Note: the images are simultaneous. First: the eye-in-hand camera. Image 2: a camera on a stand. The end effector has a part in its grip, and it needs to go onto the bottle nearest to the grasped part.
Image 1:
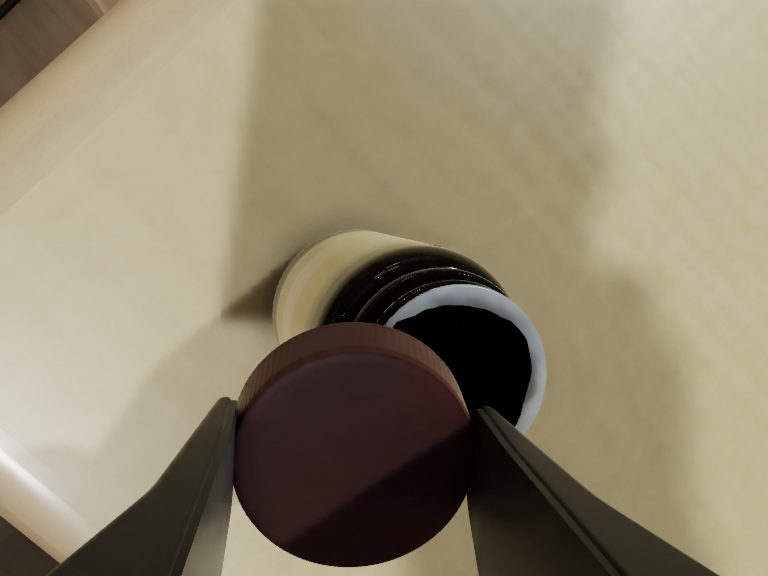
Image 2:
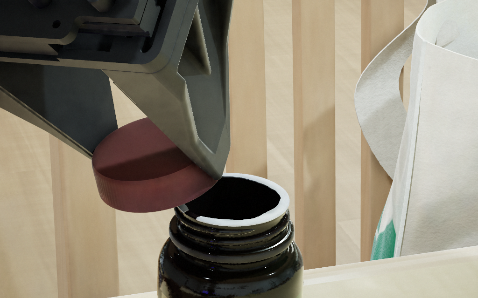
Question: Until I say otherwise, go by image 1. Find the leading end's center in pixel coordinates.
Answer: (351, 431)
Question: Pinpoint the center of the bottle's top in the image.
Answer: (458, 380)
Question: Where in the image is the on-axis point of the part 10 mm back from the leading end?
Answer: (354, 459)
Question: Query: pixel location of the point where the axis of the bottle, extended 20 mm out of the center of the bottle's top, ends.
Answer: (501, 408)
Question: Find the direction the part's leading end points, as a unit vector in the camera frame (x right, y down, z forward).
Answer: [-0.10, -0.30, 0.95]
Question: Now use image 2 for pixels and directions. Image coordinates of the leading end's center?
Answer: (161, 176)
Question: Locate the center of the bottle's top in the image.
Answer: (232, 197)
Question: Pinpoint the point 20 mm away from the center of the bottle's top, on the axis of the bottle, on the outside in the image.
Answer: (233, 140)
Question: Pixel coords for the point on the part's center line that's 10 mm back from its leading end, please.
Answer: (154, 149)
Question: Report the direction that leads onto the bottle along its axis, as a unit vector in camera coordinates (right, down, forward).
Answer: [-0.02, 0.90, 0.43]
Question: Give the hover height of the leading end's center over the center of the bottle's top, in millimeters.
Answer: 5 mm
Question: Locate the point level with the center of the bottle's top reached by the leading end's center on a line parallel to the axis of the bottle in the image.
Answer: (161, 191)
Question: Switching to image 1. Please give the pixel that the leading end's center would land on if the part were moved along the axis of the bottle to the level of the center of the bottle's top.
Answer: (344, 422)
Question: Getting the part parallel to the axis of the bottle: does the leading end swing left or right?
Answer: left
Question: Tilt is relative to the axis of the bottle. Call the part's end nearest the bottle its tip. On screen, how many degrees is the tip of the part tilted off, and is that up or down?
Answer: 10°, up
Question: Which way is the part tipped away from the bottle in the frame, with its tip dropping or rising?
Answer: rising
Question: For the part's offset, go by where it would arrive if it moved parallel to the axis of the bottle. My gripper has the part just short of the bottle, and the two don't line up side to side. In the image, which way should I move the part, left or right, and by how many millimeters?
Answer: Right, 22 mm
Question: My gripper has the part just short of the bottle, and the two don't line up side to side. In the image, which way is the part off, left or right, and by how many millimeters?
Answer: Left, 22 mm
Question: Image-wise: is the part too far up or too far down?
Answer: Too far down
